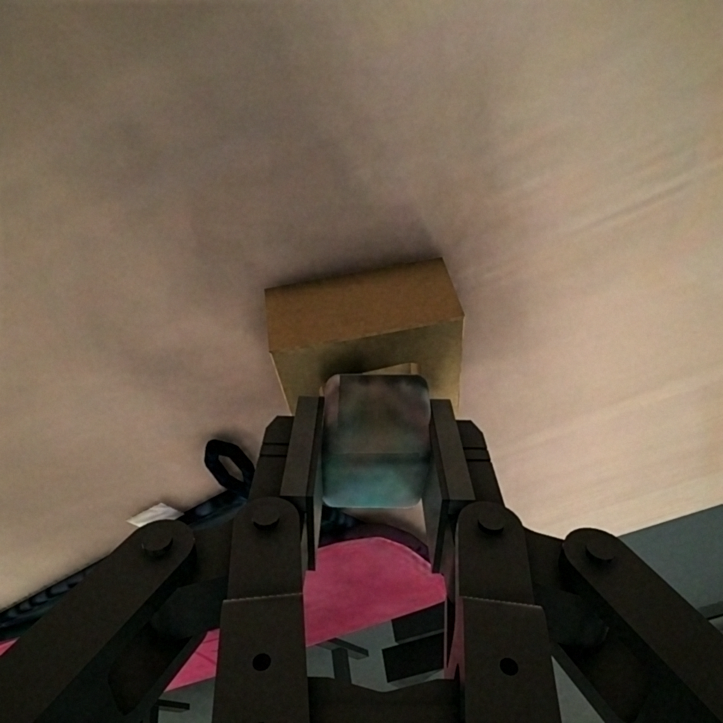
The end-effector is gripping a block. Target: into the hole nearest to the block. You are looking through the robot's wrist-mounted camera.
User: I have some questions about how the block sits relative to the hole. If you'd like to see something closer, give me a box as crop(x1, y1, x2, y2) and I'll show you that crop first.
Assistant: crop(260, 290, 510, 540)
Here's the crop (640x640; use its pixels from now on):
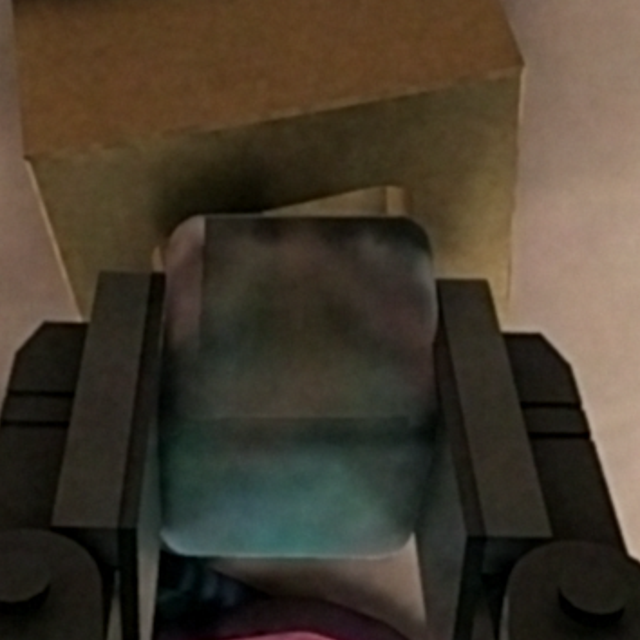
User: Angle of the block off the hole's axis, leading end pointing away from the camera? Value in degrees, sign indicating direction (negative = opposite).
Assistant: 2
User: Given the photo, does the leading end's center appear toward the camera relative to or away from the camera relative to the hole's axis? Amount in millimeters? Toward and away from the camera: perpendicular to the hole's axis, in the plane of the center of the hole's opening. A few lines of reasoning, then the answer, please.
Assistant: Leading end at (292, 281), hole at (289, 289)
Gap along the axis ≈ 4.6 mm
Pushed straight in, it lands at (285, 246)
Its miss has a component of 42.5 px toward the camera
Scale that way ≈ 5.49 px/mm
Offset = 42.5 / 5.49 = 7.7 mm
Answer: Toward, 7.7 mm
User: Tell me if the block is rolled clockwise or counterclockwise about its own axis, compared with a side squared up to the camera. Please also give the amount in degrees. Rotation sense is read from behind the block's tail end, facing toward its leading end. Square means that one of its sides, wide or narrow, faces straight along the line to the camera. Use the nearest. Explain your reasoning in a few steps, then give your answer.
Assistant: Across its leading end, its midline runs from (174, 276) to (410, 285)
Square to the camera, that would run from (174, 281) to (411, 281)
So it's rolled about 4° clockwise
Answer: Clockwise, 4°
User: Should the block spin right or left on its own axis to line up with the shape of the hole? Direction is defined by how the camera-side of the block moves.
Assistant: Left
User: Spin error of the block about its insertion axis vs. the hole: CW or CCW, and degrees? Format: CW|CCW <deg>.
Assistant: CW 8
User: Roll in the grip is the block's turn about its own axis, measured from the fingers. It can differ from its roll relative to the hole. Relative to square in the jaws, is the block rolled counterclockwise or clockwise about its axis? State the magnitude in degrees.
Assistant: Clockwise, 1°
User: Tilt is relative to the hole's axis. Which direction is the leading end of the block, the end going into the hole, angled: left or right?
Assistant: right
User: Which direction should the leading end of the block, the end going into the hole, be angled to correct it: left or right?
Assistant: left
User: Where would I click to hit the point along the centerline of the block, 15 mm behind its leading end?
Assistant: (293, 405)
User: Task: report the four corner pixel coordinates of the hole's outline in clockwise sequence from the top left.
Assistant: (143, 230), (413, 180), (416, 339), (181, 383)
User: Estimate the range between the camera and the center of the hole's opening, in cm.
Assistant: 16.2 cm
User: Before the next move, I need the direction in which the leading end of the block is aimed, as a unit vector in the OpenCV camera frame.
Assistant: [0.01, -0.76, 0.65]
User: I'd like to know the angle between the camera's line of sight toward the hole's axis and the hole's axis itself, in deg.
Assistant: 55°
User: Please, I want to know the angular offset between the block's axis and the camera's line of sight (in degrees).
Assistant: 53°
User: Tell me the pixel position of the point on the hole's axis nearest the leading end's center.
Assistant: (297, 323)
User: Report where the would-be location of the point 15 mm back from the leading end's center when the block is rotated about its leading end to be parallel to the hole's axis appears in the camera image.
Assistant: (319, 404)
